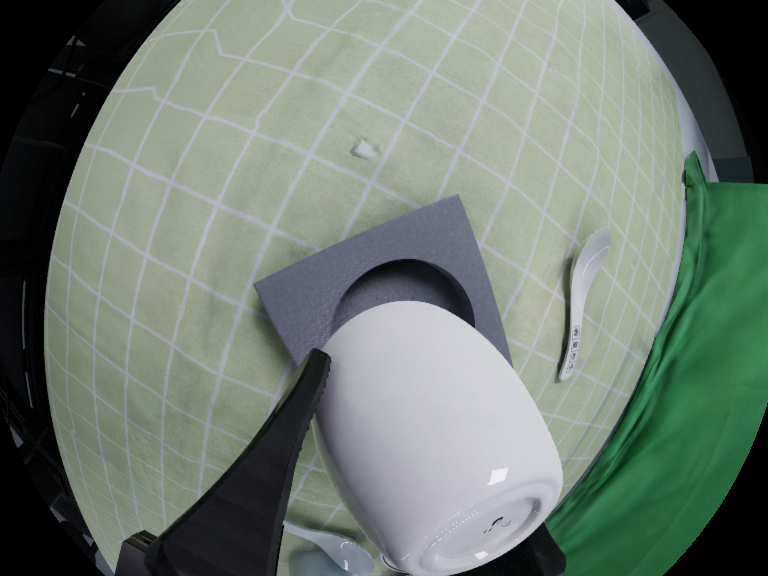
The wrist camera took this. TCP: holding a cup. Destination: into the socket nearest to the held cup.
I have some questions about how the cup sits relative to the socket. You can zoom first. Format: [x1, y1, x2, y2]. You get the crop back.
[140, 126, 590, 576]
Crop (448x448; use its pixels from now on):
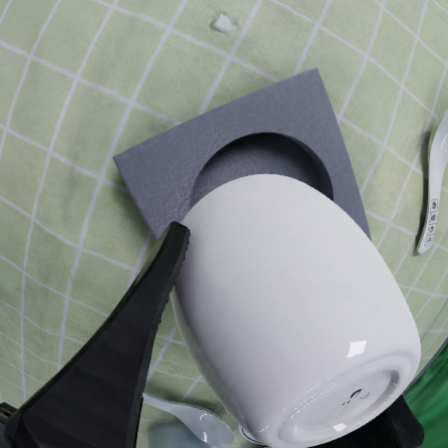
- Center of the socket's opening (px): (266, 210)
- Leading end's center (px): (260, 261)
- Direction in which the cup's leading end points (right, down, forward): [-0.21, -0.14, 0.97]
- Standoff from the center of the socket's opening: 25.5 mm
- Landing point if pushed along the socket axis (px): (248, 237)
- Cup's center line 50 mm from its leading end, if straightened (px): (302, 342)
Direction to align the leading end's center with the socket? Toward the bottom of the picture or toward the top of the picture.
Up
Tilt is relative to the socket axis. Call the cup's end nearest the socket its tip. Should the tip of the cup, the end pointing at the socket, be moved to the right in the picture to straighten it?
Yes
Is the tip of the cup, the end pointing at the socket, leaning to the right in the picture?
No
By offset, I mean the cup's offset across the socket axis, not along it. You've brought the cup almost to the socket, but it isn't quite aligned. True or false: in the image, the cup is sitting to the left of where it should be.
True
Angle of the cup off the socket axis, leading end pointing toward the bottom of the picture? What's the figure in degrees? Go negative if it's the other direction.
0.2
